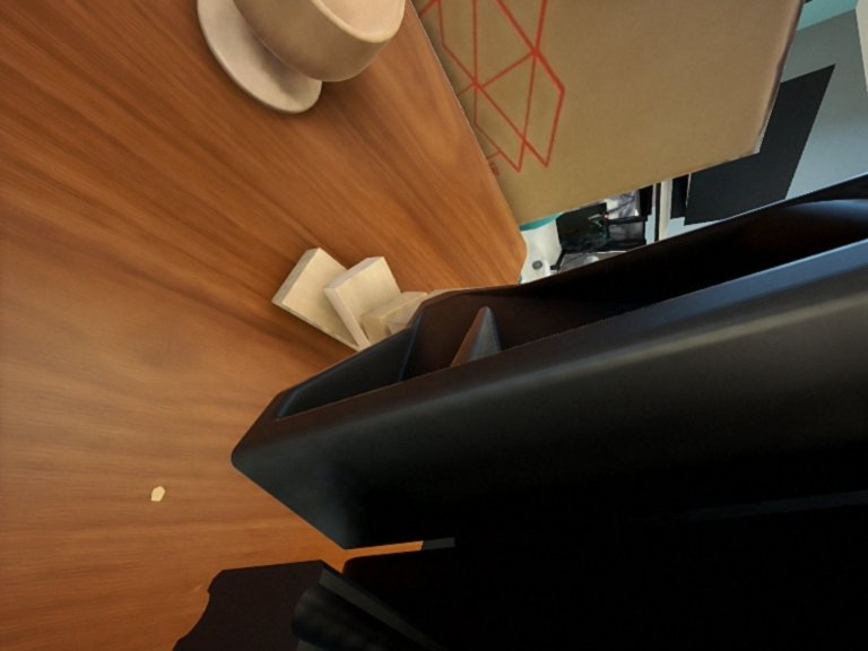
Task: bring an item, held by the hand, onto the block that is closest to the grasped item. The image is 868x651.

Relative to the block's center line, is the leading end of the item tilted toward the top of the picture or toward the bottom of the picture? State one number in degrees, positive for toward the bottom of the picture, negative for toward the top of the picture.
+1

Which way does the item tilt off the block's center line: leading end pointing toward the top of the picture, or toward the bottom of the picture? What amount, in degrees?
Down, 1 degree

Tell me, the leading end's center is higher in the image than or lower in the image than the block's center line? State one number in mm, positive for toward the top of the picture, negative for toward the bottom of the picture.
0
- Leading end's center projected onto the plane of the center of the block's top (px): (414, 332)
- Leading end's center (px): (425, 334)
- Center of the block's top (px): (413, 332)

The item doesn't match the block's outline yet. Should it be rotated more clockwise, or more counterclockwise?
It should be rotated more clockwise.

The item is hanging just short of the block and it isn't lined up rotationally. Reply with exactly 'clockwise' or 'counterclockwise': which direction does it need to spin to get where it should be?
clockwise
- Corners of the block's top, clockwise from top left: (379, 318), (427, 291), (440, 344), (399, 376)

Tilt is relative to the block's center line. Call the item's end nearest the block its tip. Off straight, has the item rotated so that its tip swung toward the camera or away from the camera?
Away from the camera

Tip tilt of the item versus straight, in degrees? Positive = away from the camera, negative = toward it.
+7°
